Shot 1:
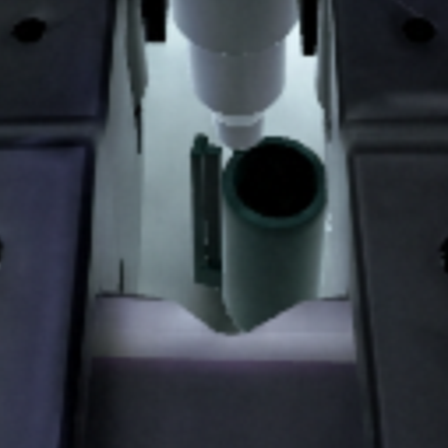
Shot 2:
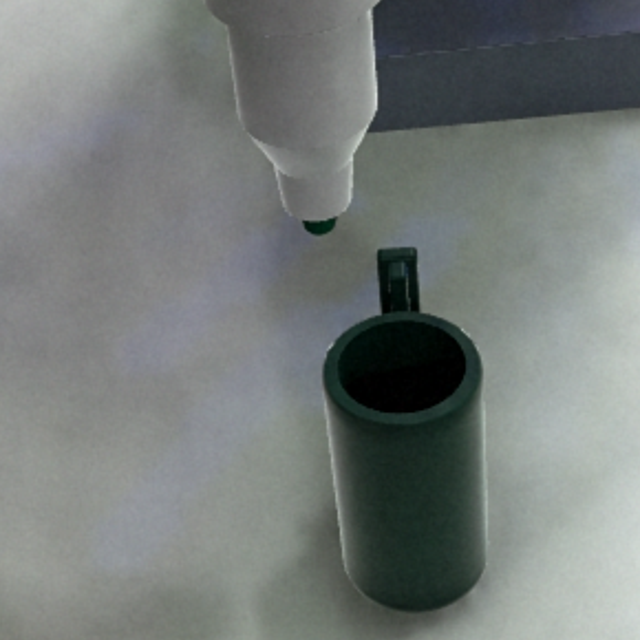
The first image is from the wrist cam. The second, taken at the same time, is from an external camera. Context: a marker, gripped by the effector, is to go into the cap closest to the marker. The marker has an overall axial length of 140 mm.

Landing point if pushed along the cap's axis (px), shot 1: (241, 215)
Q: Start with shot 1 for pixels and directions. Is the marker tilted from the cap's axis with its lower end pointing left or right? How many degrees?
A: Right, 1°
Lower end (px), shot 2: (320, 230)
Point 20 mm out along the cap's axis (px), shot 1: (277, 98)
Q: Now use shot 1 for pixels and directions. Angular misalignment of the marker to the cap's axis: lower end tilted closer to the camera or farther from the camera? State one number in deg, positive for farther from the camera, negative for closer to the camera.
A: 0
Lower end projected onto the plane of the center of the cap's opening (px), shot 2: (332, 343)
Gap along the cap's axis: 16.5 mm
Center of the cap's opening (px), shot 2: (401, 366)
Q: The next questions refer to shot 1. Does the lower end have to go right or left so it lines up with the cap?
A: Right
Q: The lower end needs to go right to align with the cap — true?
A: Yes
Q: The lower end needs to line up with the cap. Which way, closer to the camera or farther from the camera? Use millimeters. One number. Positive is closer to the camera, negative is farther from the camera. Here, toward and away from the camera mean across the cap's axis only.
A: -6.5
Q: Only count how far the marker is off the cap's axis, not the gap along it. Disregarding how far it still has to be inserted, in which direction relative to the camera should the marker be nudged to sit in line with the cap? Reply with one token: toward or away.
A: away
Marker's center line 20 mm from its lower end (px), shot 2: (304, 72)
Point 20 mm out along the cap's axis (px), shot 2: (391, 226)
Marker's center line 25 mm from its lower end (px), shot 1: (236, 31)
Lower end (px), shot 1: (240, 148)
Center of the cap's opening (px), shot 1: (275, 180)
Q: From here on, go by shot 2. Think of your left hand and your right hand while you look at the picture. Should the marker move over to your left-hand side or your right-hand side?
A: It should move over to the right-hand side.
